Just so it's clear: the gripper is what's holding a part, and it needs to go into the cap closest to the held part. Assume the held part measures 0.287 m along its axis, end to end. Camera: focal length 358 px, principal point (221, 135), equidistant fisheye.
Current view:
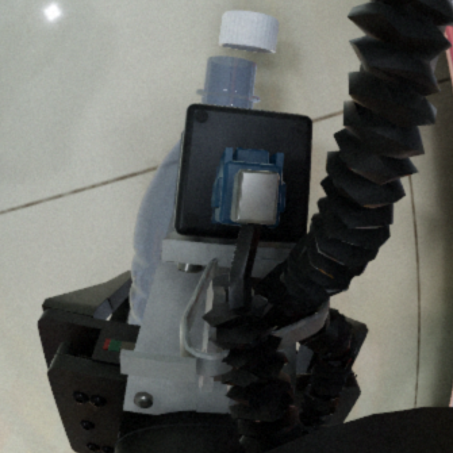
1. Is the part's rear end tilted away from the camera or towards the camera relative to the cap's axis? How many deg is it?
9 deg towards
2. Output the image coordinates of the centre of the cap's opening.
(246, 48)
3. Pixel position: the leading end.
(231, 62)
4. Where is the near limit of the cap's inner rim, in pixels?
(247, 45)
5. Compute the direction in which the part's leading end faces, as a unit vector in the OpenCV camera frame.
[0.12, -0.99, 0.00]
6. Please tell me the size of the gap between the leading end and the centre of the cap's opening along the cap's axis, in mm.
8.7
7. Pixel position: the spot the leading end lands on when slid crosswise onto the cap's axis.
(244, 64)
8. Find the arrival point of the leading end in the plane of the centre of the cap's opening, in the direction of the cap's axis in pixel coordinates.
(234, 45)
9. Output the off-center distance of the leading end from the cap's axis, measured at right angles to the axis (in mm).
9.5
